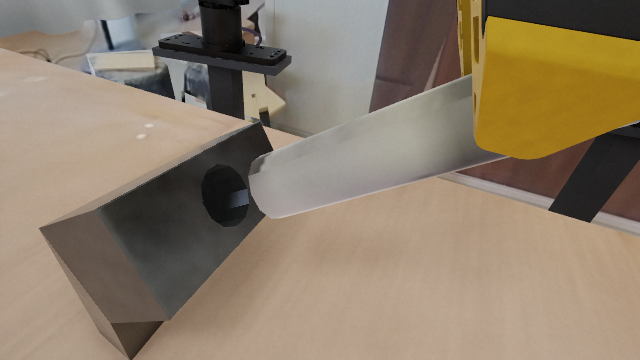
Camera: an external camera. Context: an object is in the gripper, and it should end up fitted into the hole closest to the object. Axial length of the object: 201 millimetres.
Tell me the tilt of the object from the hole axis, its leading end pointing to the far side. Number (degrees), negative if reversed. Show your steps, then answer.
Leading end at (270, 187)
50 mm back along its center line: (385, 150)
If it were straight, that would be at (387, 155)
The difference has a component of 0.7 px to the near side
At about 0.71 px/mm, that's 0.7 / 0.71 = 1.0 mm
Its tail end leans asin(1.0 / 50) = 1° that way, so its leading end points to the far side
Answer: 1
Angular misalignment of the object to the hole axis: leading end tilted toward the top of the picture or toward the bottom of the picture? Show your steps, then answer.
Leading end at (270, 187)
50 mm back along its center line: (385, 150)
If it were straight, that would be at (387, 155)
The difference has a component of 6.1 px toward the top of the picture
At about 2.94 px/mm, that's 6.1 / 2.94 = 2.1 mm
Its tail end leans asin(2.1 / 50) = 2° that way, so its leading end points toward the bottom of the picture
Answer: Down
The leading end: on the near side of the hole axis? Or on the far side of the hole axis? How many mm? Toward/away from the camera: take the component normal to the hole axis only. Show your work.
Leading end at (270, 187), hole at (227, 195)
Gap along the axis ≈ 23.4 mm
Pushed straight in, it lands at (228, 198)
Its miss has a component of 0.4 px to the far side
Scale that way ≈ 1.59 px/mm
Offset = 0.4 / 1.59 = 0.3 mm
Answer: 0.3 mm to the far side
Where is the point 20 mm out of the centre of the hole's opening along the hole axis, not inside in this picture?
(262, 185)
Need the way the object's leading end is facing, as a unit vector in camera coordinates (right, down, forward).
[-0.85, 0.26, 0.46]
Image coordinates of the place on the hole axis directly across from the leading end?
(269, 183)
